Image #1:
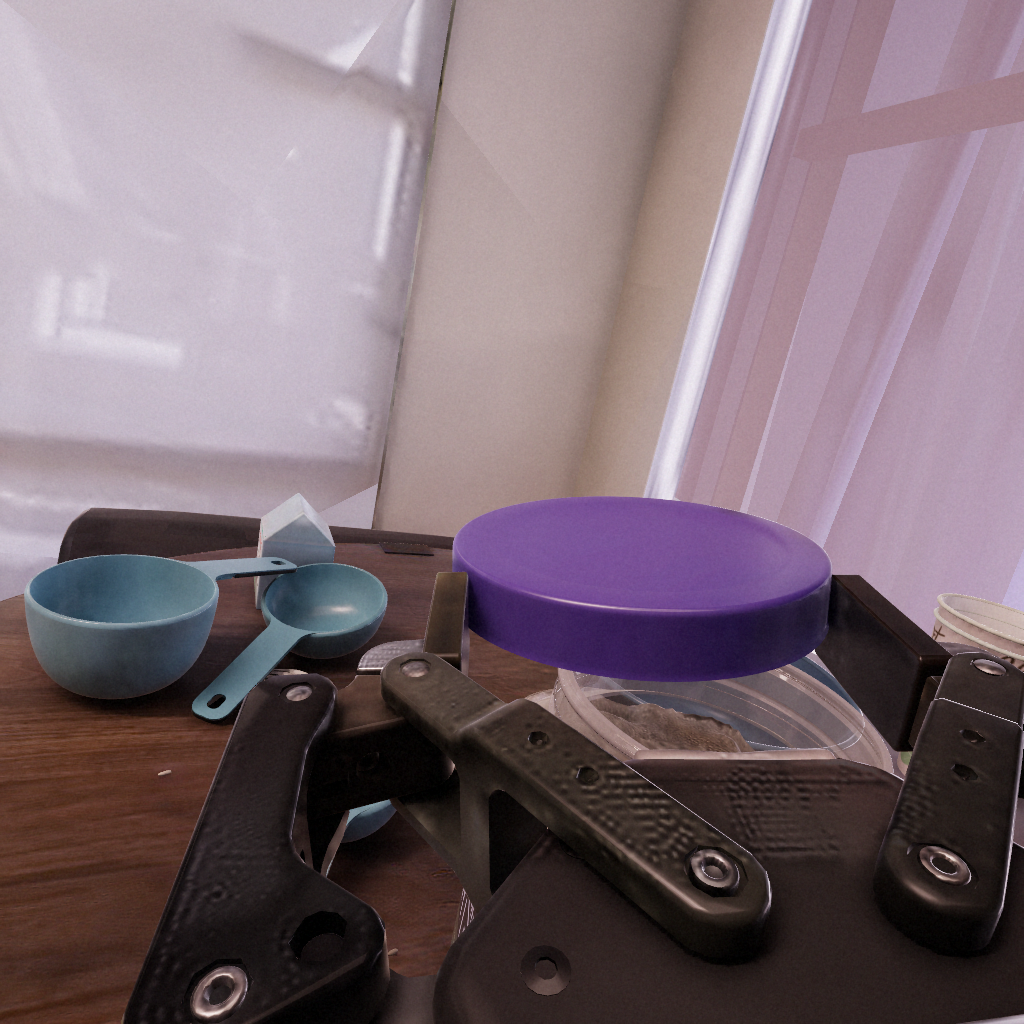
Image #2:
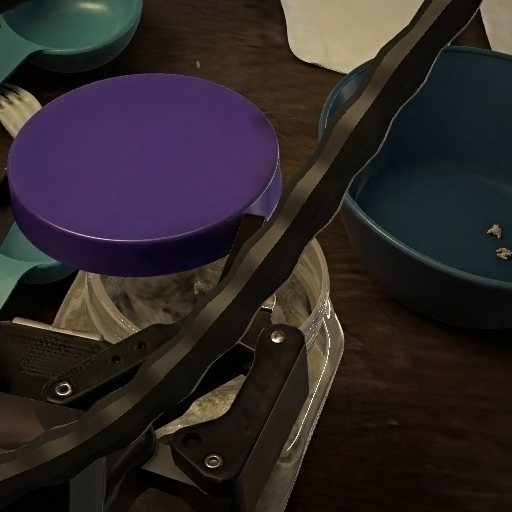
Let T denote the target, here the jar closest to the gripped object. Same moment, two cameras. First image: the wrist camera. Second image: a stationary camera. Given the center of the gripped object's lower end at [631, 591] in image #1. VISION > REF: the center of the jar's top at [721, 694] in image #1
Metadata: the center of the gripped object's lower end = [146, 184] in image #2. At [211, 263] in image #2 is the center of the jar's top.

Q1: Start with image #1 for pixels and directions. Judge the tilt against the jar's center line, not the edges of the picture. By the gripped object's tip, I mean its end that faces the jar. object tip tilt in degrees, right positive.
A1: 11
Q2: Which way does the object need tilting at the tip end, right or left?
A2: Left
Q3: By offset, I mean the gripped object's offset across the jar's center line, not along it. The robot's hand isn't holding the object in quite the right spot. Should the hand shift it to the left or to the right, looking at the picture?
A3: It should shift it to the right.
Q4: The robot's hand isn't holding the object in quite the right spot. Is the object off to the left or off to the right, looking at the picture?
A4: It's off to the left.
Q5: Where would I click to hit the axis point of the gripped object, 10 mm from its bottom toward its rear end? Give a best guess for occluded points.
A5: [633, 555]
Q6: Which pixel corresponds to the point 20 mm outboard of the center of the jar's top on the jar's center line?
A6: [743, 626]
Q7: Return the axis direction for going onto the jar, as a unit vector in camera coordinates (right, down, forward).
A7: [-0.21, 0.94, 0.26]
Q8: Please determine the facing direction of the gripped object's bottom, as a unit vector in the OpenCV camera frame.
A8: [-0.01, 0.97, 0.26]
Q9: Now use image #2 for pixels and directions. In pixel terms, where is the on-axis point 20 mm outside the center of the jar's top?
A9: [220, 224]
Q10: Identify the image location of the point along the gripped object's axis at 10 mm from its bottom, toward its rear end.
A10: [144, 161]
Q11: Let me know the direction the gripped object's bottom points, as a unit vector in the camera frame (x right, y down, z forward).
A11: [0.03, 0.74, 0.68]
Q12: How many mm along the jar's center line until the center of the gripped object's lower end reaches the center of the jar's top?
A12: 21.5 mm
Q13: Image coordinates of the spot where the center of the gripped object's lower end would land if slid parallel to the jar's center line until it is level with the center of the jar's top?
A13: [139, 227]
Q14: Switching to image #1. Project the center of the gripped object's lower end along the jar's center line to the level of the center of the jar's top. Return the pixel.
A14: [611, 663]
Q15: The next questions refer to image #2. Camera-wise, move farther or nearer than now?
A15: Nearer
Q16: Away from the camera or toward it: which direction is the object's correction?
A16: Toward the camera.
